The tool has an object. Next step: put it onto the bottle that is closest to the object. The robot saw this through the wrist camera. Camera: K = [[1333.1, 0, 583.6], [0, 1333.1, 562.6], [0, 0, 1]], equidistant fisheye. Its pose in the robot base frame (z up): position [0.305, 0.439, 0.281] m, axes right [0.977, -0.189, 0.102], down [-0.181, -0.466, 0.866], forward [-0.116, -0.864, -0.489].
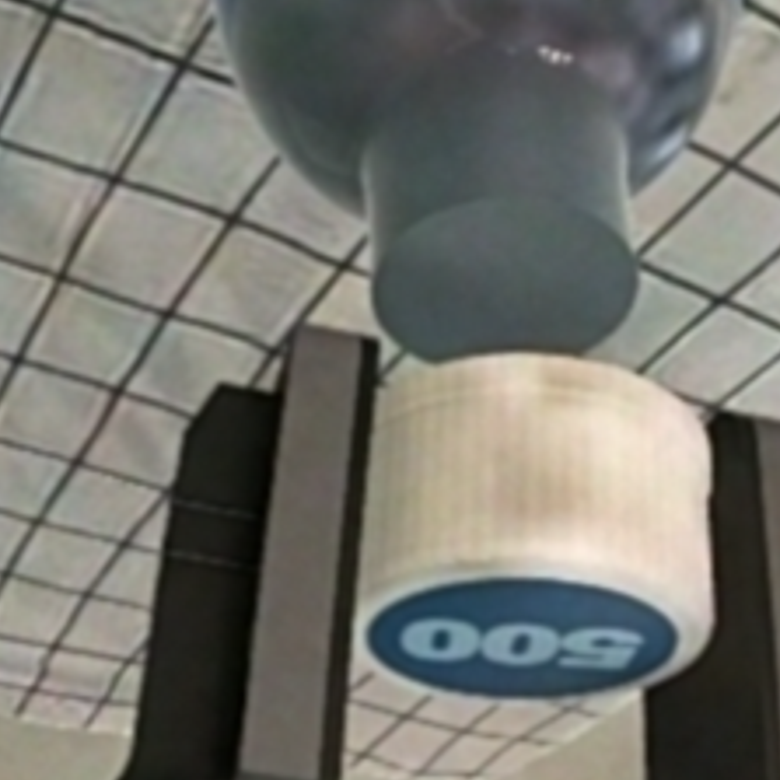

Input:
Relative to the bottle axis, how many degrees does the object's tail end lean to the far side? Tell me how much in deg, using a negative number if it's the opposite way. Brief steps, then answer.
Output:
If it were straight, the object would be seen about 56° from end-on
It's seen about 59° from end-on
Its tail end leans 59 - 56 = 3° to the far side, so its leading end points to the near side
So: 3
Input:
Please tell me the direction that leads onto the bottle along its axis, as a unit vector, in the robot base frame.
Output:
[0.00, 0.00, -1.00]
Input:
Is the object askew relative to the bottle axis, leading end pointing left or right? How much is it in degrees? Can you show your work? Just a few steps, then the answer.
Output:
Leading end at (523, 458)
10 mm back along its center line: (522, 564)
If it were straight, that would be at (533, 560)
The difference has a component of 11.3 px left
At about 12.33 px/mm, that's 11.3 / 12.33 = 0.9 mm
Its tail end leans asin(0.9 / 10) = 5° that way, so its leading end points right
So: Right, 5°
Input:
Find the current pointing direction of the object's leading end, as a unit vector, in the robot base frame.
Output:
[0.10, 0.04, -0.99]
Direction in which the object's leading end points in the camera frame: [-0.01, -0.90, 0.44]
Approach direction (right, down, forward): [-0.10, -0.87, 0.49]
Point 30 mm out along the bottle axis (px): (531, 575)
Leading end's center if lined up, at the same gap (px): (520, 457)
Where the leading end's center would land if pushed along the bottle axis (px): (508, 294)
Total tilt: 6°
